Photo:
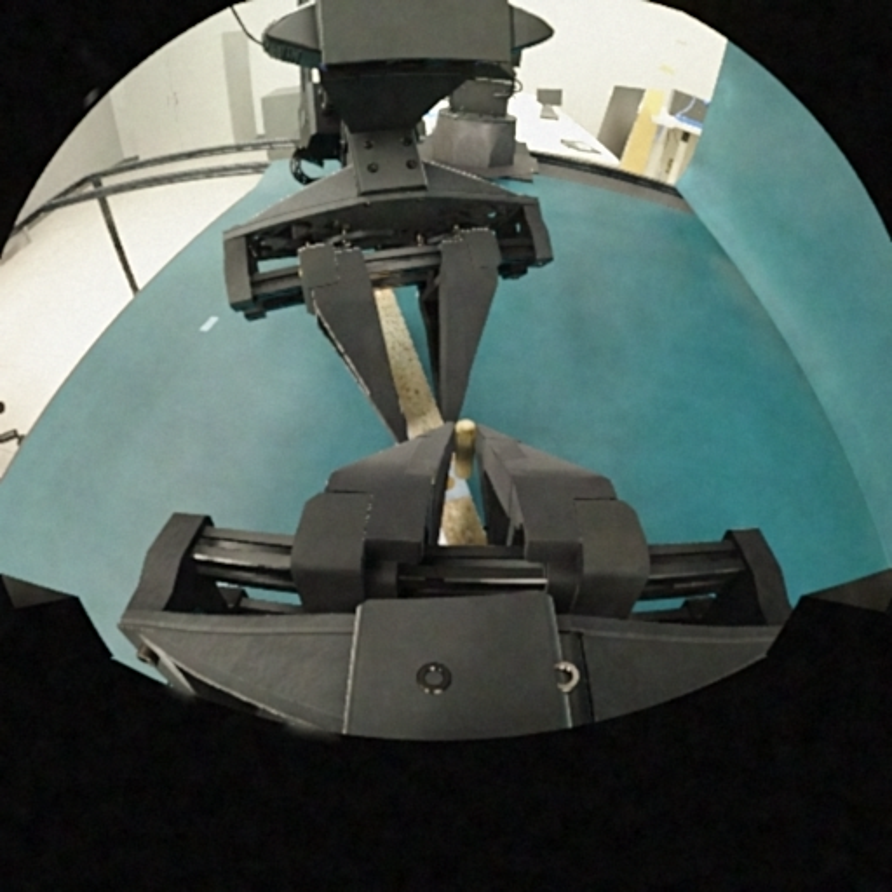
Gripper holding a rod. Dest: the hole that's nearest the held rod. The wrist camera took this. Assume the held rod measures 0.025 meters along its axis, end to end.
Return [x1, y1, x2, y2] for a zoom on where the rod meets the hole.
[380, 360, 560, 540]
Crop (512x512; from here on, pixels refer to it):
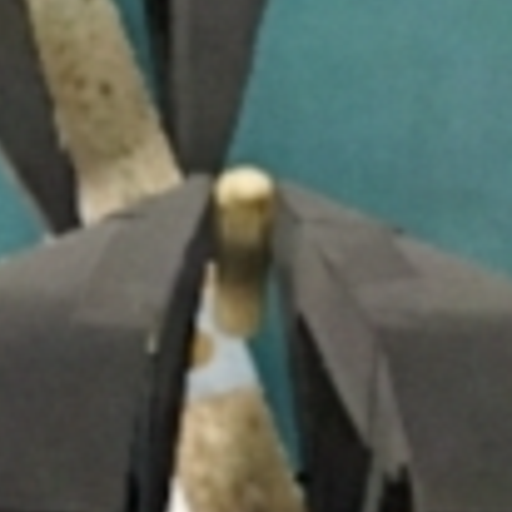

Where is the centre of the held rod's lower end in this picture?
(237, 325)

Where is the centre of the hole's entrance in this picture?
(189, 348)

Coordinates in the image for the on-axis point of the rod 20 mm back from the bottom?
(244, 213)

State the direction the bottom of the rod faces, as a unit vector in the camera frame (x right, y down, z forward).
[-0.02, 0.79, 0.61]

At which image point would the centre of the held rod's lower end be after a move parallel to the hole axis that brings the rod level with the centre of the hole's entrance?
(232, 355)

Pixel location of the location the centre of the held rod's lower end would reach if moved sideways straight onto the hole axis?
(193, 318)

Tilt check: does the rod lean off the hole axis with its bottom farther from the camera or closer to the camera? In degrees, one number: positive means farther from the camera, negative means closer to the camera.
-15

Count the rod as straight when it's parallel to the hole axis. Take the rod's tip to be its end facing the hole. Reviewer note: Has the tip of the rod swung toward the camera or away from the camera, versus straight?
The tip has swung 15° toward the camera.

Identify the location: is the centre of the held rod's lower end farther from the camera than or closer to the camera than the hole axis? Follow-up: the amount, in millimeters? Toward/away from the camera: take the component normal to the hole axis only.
closer, 0.1 mm

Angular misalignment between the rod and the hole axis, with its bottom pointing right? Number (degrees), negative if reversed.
4

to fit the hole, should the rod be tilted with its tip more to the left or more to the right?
left
